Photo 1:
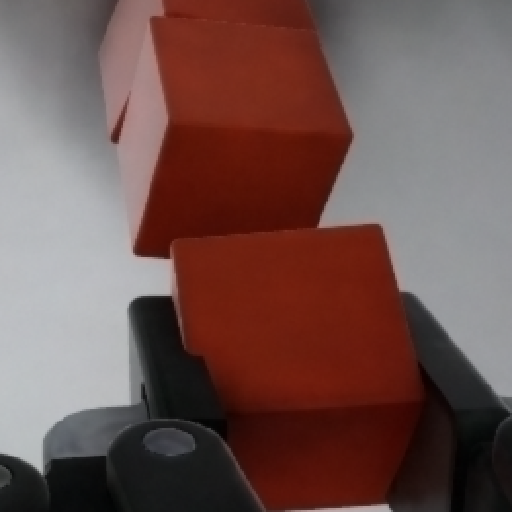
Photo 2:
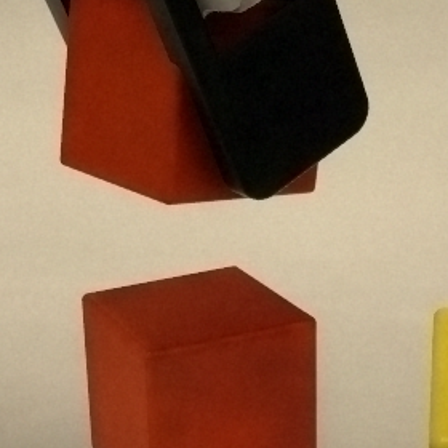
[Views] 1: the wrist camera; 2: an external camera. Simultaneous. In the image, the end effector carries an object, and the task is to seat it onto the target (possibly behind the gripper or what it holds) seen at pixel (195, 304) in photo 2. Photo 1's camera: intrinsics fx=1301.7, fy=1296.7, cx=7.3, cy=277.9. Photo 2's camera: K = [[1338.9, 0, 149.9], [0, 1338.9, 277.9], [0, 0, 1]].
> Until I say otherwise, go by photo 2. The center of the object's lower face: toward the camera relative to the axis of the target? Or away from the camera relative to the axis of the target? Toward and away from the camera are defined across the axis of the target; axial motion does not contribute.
away

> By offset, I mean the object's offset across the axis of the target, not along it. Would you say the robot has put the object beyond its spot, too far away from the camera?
Yes

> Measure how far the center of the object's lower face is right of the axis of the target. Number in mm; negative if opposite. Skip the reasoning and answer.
-0.7
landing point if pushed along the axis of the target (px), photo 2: (190, 303)
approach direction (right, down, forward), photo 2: [0.05, 0.94, 0.34]

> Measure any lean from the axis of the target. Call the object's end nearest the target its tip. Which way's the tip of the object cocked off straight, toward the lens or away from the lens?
Toward
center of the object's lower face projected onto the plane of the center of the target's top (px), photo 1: (246, 198)

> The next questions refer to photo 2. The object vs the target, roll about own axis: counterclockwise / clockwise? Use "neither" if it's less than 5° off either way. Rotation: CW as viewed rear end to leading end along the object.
counterclockwise

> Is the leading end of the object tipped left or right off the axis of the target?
left

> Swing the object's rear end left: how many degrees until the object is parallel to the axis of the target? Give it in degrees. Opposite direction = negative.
7.3
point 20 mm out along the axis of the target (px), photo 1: (264, 301)

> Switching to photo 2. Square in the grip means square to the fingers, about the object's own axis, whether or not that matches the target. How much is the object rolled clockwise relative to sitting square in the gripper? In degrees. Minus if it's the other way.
-5.2
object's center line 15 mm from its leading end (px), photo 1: (287, 388)
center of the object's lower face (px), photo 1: (269, 290)
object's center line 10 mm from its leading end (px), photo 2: (192, 106)
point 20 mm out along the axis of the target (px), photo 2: (190, 167)
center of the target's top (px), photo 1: (239, 199)
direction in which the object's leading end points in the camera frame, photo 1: [-0.03, -0.80, 0.61]
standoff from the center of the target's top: 18.2 mm
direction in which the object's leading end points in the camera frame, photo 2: [-0.08, 0.96, 0.28]
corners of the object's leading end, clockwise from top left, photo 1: (170, 236), (382, 219), (358, 338), (170, 352)
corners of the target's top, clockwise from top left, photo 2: (78, 292), (236, 263), (320, 317), (145, 354)
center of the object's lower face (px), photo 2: (185, 179)
